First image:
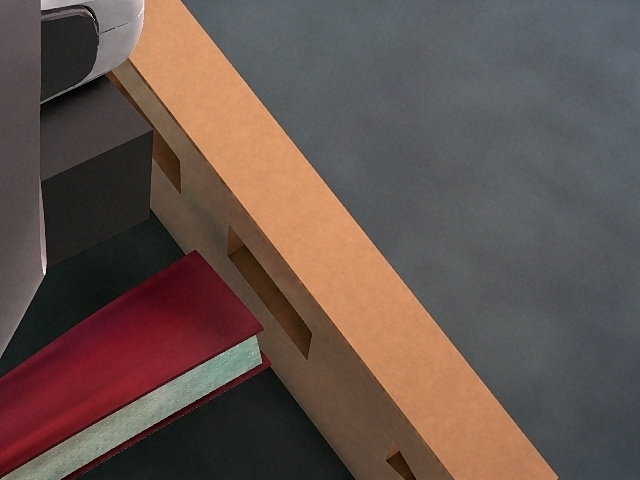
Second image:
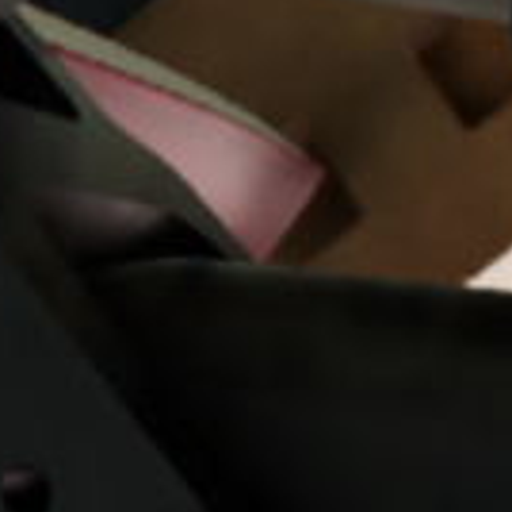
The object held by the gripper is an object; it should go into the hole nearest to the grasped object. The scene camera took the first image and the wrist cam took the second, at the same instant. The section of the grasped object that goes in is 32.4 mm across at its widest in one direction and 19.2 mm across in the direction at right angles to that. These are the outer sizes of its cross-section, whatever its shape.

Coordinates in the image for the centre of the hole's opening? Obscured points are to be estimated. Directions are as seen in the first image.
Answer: [268, 292]
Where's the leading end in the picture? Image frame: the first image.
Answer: [234, 306]
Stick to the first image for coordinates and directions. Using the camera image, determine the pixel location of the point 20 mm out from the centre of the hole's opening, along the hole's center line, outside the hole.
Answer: [207, 333]
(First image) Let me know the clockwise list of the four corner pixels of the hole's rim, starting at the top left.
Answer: [228, 222], [312, 332], [307, 360], [227, 255]
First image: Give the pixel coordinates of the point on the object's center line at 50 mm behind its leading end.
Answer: [76, 408]
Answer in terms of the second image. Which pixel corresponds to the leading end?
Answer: [236, 219]
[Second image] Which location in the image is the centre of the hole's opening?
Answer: [252, 227]
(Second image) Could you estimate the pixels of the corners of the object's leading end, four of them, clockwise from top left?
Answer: [253, 114], [329, 173], [217, 326], [149, 262]
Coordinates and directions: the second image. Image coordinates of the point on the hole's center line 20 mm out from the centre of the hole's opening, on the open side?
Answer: [195, 201]
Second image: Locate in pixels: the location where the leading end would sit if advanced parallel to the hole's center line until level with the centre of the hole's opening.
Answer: [264, 231]
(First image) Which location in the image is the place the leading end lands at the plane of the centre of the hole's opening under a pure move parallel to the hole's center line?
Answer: [265, 285]
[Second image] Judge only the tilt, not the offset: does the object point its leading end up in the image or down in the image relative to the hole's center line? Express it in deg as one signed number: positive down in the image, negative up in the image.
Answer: 0
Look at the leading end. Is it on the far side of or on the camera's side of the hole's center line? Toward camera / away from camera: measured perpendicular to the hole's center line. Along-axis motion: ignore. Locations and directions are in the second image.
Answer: Camera's side
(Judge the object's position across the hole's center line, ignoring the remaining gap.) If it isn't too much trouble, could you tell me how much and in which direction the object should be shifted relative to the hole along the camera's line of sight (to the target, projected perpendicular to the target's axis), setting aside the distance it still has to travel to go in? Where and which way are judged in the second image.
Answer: 2.7 mm away from the camera
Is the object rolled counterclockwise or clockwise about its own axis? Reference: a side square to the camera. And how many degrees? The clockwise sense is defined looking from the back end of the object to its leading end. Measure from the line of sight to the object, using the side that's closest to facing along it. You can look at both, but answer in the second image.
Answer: Clockwise, 15°
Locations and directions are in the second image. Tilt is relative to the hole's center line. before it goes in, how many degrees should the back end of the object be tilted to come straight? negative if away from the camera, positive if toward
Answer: -2°
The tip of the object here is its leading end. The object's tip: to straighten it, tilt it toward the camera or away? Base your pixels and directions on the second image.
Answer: Toward, by 2°.
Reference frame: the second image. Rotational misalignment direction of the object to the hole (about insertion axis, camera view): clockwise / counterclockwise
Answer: counterclockwise
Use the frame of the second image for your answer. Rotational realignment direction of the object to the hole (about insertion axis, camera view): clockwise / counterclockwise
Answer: clockwise
